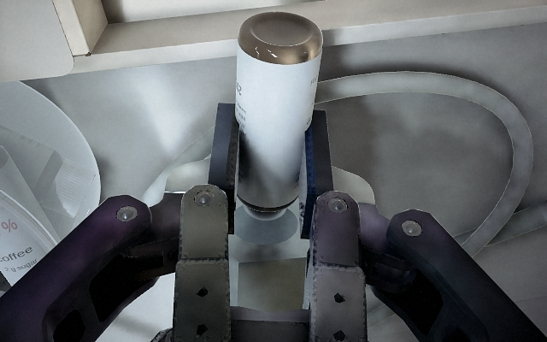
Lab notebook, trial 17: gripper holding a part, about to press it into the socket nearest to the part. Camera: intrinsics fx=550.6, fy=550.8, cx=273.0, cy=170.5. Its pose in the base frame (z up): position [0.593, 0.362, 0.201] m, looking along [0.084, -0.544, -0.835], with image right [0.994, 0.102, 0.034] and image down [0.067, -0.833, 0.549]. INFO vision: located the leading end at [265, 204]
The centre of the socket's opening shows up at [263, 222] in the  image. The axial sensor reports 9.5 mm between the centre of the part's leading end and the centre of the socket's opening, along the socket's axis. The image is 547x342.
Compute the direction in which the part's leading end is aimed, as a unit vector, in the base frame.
[0.03, -0.98, -0.17]
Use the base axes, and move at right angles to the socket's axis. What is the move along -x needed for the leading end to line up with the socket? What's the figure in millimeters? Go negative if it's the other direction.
0.0
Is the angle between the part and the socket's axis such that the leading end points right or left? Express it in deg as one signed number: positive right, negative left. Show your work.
Leading end at [265, 204]
50 mm back along its center line: [275, 89]
If it were straight, that would be at [273, 75]
The difference has a component of 3.1 px right
At about 3.27 px/mm, that's 3.1 / 3.27 = 0.9 mm
Its tail end leans asin(0.9 / 50) = 1° that way, so its leading end points left
Final answer: -1
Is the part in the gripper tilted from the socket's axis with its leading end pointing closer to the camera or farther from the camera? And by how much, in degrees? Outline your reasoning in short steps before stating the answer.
If it were straight, the part would be seen about 53° from end-on
It's seen about 44° from end-on
Its tail end leans 53 - 44 = 9° closer to the camera, so its leading end points farther from the camera
Final answer: farther, 9 deg
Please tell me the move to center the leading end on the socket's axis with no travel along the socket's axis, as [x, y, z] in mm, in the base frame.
[0.0, 0.0, -1.5]
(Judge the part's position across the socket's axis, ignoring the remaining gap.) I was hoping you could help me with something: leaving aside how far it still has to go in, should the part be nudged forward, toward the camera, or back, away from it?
back
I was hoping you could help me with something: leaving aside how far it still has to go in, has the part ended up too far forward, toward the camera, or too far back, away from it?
forward
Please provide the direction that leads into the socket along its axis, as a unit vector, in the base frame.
[0.04, -1.00, 0.00]
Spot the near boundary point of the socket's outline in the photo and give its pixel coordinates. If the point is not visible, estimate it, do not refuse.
[262, 244]
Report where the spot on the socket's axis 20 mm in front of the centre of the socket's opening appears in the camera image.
[266, 177]
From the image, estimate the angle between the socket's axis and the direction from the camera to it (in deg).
52 deg
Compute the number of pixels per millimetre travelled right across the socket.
2.7
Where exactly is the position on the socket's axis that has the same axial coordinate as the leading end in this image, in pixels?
[265, 201]
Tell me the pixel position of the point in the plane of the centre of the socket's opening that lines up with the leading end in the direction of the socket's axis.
[263, 224]
